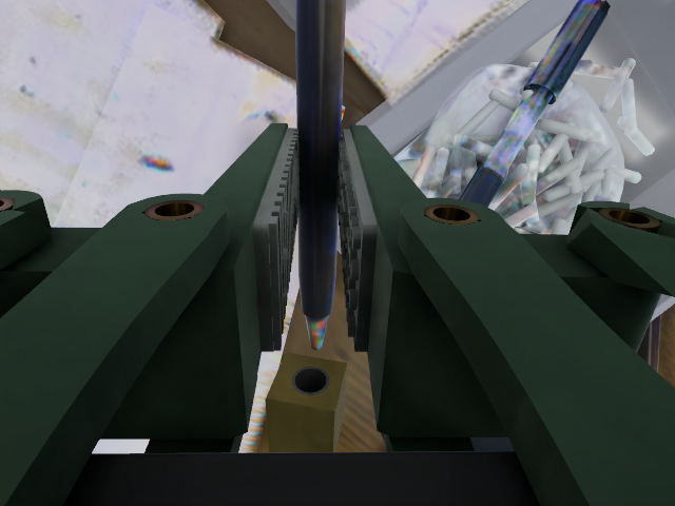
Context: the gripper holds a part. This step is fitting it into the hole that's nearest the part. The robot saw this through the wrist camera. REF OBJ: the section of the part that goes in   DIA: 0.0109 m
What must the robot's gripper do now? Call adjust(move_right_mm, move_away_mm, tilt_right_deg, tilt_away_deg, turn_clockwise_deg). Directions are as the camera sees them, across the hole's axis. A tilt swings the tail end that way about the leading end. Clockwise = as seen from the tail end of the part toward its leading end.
adjust(-2.0, -3.7, 0, -1, 0)

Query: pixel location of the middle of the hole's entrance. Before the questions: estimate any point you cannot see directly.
x=310, y=380

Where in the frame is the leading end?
x=316, y=350

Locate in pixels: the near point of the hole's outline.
x=310, y=392

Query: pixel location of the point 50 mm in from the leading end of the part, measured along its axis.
x=317, y=224

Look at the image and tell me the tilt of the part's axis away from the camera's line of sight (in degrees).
47°

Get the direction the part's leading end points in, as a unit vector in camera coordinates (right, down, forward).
[-0.03, 0.87, 0.50]

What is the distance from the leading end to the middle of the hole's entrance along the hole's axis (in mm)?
11.2 mm

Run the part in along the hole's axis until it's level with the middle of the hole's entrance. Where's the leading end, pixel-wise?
x=316, y=372

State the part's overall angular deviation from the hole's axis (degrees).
1°
